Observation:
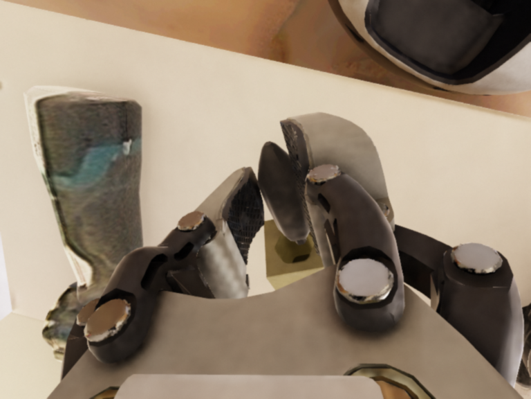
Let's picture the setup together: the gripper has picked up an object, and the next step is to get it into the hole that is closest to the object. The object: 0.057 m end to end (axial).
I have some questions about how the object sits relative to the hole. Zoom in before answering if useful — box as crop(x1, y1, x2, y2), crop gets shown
crop(210, 110, 430, 330)
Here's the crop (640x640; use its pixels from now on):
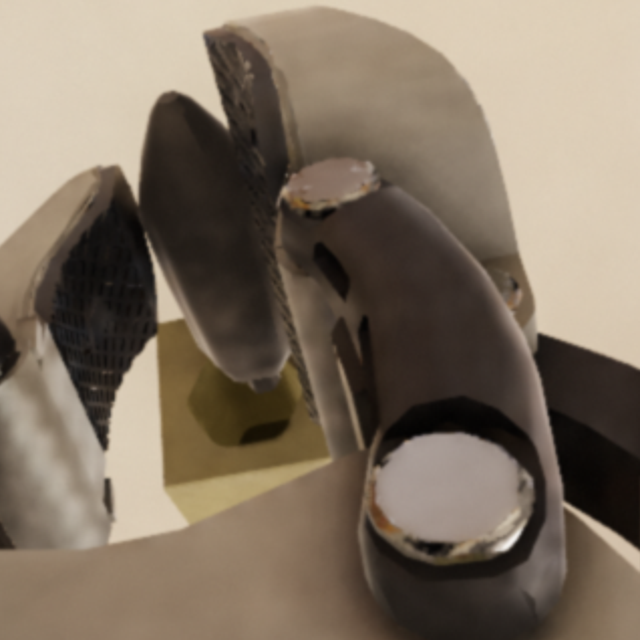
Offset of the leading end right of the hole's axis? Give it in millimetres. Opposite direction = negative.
4.1
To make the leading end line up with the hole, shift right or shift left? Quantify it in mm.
Left, 4.1 mm
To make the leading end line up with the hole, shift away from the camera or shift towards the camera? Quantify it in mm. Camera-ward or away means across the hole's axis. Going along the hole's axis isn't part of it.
Away, 2.8 mm
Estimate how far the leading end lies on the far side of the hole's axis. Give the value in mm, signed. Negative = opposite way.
-2.8
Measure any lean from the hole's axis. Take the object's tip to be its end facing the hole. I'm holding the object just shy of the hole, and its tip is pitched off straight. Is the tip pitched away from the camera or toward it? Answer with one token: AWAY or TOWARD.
TOWARD
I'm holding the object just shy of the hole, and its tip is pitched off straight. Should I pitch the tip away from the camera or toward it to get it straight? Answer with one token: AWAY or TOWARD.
AWAY
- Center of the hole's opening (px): (244, 393)
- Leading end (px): (264, 381)
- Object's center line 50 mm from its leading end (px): (182, 140)
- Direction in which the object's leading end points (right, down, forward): [0.30, 0.74, 0.60]
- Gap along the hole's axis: 5.6 mm
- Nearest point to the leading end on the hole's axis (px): (237, 378)
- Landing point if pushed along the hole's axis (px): (271, 396)
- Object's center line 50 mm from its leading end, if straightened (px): (183, 190)
